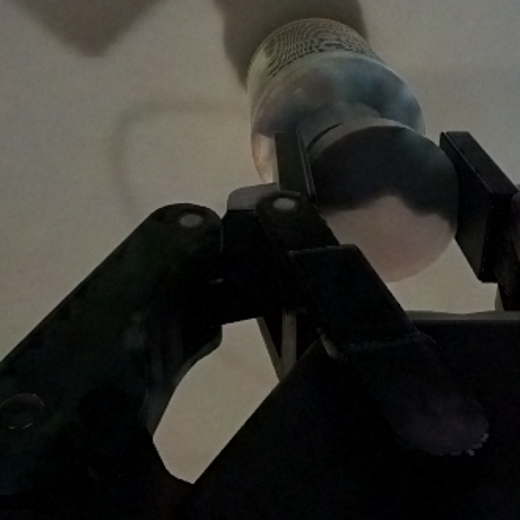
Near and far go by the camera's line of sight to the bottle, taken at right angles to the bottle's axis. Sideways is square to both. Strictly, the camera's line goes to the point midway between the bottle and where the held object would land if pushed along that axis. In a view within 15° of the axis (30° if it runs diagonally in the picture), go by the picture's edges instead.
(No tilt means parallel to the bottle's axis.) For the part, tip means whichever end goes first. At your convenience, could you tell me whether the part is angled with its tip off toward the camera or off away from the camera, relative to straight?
Away
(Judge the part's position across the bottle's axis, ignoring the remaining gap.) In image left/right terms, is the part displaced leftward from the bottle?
No
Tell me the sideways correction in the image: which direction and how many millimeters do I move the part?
Left, 2.4 mm
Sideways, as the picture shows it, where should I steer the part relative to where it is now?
Further left
